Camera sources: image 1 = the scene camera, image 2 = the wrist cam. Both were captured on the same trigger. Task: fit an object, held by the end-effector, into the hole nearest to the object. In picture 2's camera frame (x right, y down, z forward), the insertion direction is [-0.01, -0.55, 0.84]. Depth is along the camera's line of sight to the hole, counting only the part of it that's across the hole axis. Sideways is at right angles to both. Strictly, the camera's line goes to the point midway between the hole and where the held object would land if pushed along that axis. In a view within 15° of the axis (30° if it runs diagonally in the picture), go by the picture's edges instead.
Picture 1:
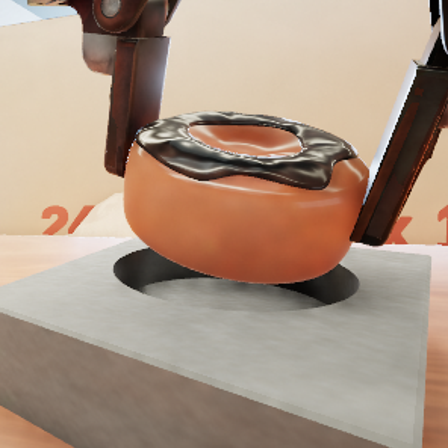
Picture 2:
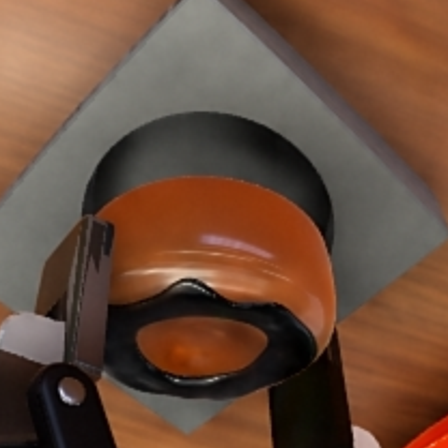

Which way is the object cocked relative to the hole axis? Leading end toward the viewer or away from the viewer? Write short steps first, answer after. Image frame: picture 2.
If it were straight, the object would be seen about 32° from end-on
It's seen about 51° from end-on
Its rear end leans 51 - 32 = 19° away from the viewer, so its leading end points toward the viewer
Answer: toward
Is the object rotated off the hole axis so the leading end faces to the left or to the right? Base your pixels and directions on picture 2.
left
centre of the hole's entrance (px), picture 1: [224, 267]
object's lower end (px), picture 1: [225, 223]
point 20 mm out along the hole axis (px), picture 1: [225, 200]
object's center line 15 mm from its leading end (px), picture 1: [237, 175]
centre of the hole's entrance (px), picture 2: [206, 232]
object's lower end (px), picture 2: [202, 258]
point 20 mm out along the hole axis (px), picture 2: [199, 274]
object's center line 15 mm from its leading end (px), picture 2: [201, 310]
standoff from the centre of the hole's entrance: 13.1 mm
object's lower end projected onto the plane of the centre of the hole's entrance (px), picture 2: [206, 232]
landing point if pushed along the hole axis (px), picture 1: [224, 267]
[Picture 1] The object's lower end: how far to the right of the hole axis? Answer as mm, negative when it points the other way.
+0.1
